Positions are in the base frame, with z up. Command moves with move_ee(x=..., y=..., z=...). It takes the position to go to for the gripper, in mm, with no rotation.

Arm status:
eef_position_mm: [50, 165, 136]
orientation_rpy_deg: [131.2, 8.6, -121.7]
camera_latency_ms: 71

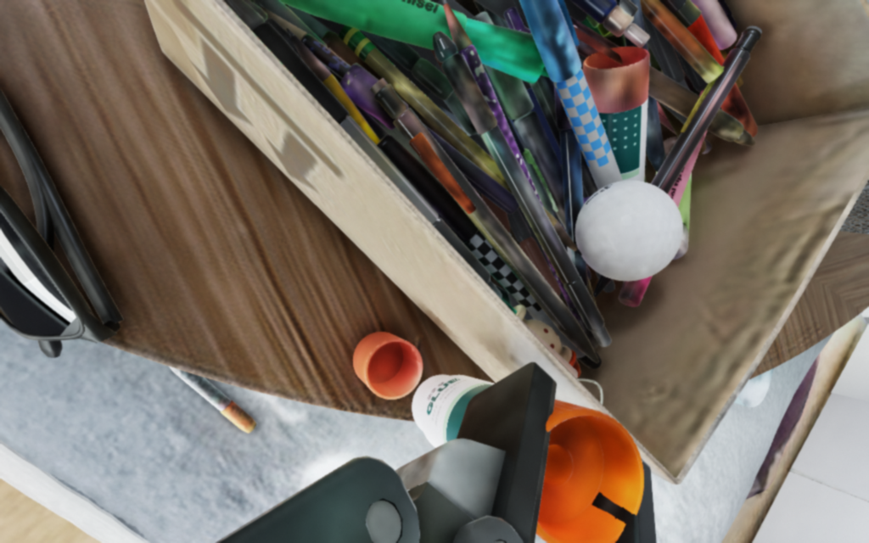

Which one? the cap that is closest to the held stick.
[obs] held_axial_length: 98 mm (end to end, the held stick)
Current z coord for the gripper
136 mm

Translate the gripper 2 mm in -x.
move_ee(x=48, y=165, z=136)

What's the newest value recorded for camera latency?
71 ms
